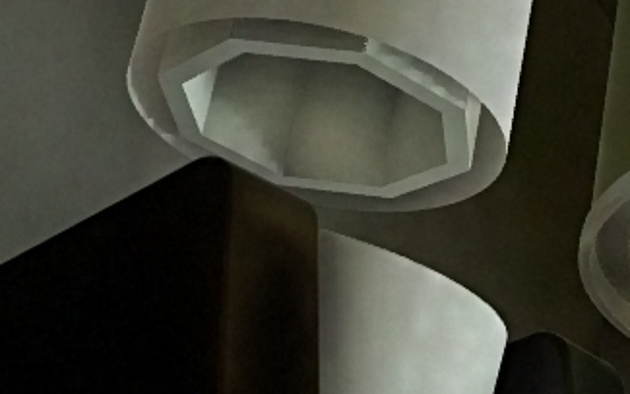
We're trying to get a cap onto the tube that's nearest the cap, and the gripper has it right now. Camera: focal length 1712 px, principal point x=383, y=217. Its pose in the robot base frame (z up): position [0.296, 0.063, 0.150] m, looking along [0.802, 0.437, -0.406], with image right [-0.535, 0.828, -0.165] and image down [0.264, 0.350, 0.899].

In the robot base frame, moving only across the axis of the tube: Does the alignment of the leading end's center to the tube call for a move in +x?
no

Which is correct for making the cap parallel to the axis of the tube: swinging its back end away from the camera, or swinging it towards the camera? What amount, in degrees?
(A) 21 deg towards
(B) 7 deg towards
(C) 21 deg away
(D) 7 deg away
B

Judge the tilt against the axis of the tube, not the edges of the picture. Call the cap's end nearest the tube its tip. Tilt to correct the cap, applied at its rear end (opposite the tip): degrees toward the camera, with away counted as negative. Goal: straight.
7°

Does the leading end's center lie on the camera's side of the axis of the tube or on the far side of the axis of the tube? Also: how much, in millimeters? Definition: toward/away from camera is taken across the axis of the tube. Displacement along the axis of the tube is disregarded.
far side, 6.2 mm

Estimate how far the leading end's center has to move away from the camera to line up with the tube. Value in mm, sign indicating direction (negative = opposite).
-6.2

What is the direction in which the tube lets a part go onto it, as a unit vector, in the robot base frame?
[0.00, 0.00, -1.00]

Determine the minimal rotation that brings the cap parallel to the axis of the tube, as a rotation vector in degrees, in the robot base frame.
[-1, -8, 0]

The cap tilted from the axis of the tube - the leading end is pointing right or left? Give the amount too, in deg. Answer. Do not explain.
right, 4 deg

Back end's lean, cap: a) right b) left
b

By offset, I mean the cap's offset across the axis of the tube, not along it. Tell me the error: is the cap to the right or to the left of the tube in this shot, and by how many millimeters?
To the right, 2.0 millimeters

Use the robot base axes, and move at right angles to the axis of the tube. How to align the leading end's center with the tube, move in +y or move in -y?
-y
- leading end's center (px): x=318, y=284
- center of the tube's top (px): x=316, y=124
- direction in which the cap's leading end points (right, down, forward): [0.25, -0.92, 0.30]
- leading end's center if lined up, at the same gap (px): x=292, y=240
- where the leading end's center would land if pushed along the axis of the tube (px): x=340, y=174
